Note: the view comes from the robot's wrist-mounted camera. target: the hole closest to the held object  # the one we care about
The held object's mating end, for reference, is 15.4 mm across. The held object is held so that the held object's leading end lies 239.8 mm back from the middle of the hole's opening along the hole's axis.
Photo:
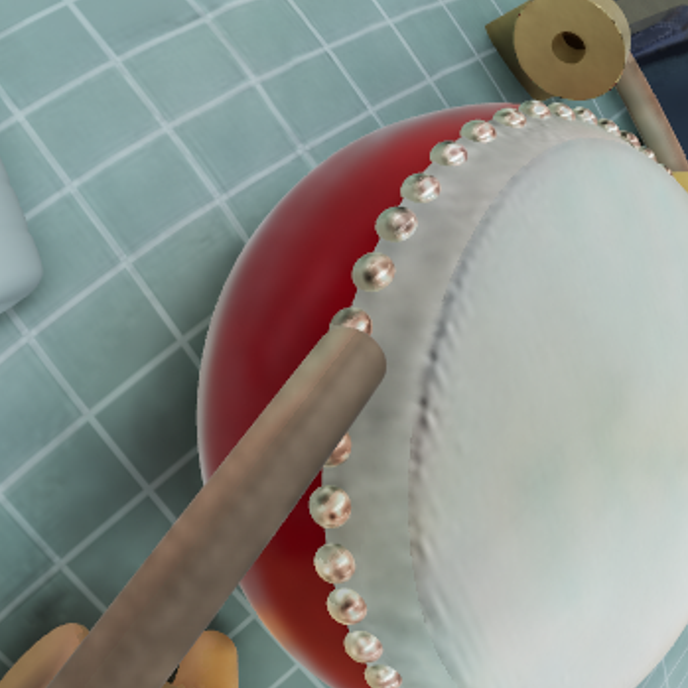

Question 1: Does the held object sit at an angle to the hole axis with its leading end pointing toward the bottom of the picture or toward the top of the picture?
up
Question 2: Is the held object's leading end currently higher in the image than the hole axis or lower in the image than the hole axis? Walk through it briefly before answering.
Leading end at [362, 346], hole at [568, 47]
Gap along the axis ≈ 239.8 mm
Pushed straight in, it lands at [567, 56]
Its miss has a component of 7.9 px toward the bottom of the picture
Scale that way ≈ 1.73 px/mm
Offset = 7.9 / 1.73 = 4.6 mm
Final answer: lower
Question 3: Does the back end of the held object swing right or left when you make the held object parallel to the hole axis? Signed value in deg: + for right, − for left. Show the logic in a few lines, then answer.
Leading end at [362, 346]
50 mm back along its center line: [219, 535]
If it were straight, that would be at [224, 534]
The difference has a component of 6.7 px left
At about 5.55 px/mm, that's 6.7 / 5.55 = 1.2 mm
Its back end leans asin(1.2 / 50) = 1° that way, so its leading end points right
Final answer: 1
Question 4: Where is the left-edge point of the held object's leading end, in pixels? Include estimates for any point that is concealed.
[335, 332]
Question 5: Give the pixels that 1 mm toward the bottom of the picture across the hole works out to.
1.7
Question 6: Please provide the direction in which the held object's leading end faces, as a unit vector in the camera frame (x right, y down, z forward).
[0.57, -0.74, 0.36]
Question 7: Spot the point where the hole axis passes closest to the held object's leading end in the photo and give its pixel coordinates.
[361, 330]
